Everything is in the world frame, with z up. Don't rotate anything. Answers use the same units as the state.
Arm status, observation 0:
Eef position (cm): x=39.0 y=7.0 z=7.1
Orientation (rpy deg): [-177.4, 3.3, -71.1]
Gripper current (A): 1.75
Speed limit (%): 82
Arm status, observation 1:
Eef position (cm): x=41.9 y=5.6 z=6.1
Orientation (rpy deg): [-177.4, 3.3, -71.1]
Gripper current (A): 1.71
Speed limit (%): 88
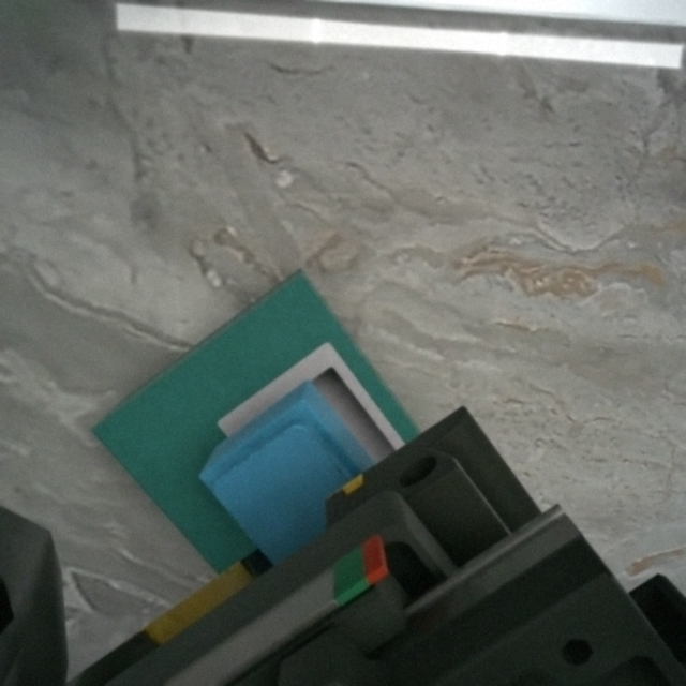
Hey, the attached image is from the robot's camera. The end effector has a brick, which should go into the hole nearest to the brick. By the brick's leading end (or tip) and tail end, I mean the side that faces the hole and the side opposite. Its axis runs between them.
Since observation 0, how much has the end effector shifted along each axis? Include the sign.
x=2.9 y=-1.4 z=-1.0
